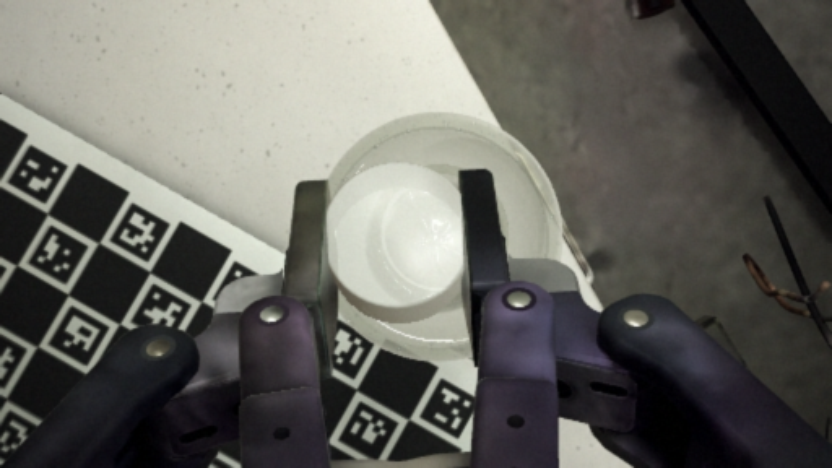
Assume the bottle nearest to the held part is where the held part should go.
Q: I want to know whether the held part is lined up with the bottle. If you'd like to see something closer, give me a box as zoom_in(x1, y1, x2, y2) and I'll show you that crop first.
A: zoom_in(270, 60, 630, 420)
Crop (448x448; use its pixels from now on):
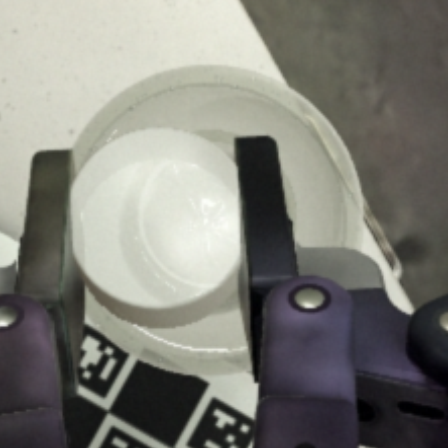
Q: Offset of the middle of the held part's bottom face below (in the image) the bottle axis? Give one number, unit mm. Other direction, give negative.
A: 4.7
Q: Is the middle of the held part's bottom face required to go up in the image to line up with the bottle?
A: yes
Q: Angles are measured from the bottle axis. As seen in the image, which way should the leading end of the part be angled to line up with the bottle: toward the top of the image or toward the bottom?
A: top
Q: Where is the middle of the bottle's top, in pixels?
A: (210,216)
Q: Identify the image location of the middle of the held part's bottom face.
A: (161,242)
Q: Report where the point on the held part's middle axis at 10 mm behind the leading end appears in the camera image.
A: (160,227)
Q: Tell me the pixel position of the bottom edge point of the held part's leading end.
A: (161,328)
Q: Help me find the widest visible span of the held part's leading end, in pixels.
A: 174
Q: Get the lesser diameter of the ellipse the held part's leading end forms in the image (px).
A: 169
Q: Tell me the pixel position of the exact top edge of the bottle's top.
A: (210,128)
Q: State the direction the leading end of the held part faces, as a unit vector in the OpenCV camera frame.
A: [0.02, 0.26, 0.97]
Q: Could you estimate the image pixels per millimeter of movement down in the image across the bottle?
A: 5.3
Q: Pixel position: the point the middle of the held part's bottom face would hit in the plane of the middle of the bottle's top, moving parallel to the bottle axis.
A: (165,241)
